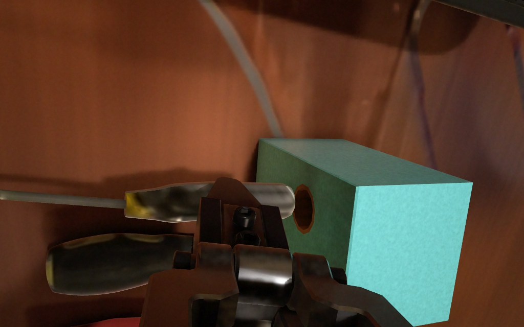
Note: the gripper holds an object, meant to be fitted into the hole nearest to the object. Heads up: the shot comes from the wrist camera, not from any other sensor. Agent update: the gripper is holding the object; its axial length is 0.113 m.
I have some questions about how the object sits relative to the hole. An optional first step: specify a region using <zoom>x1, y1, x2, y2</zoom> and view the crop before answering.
<zoom>180, 120, 360, 300</zoom>
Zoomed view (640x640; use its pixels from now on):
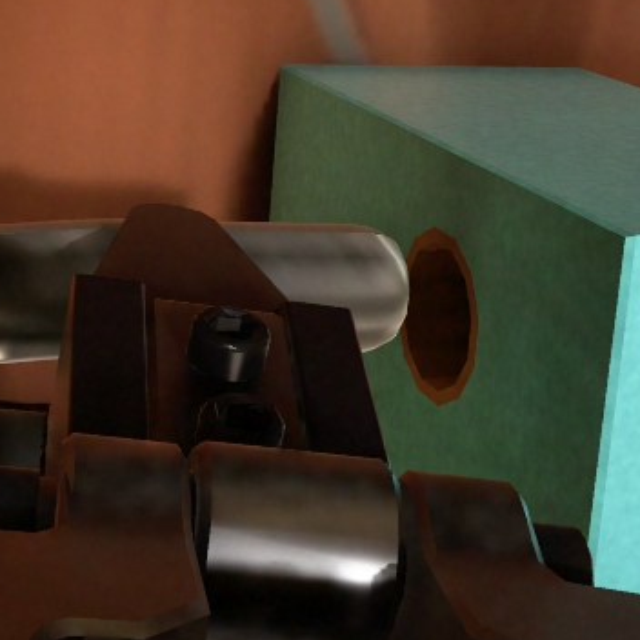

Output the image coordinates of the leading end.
(391, 289)

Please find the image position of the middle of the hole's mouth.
(436, 316)

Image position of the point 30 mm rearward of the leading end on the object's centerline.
(95, 286)

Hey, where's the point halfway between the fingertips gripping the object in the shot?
(158, 255)

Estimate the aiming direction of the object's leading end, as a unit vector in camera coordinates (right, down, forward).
[0.92, 0.04, 0.39]

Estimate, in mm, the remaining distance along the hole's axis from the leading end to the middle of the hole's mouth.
7.1 mm

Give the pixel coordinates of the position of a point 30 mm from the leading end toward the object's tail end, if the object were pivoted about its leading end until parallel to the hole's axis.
(93, 302)

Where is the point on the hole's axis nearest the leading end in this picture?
(373, 319)

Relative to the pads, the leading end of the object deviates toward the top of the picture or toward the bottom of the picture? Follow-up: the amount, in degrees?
down, 1 degree

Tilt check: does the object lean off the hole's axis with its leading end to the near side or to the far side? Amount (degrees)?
far side, 2 degrees

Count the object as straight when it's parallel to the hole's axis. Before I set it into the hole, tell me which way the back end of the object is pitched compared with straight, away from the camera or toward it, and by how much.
Toward the camera by 2°

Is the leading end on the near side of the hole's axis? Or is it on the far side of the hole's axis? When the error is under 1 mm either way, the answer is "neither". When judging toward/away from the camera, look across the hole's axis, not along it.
near side

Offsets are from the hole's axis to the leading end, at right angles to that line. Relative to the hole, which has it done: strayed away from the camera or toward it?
toward
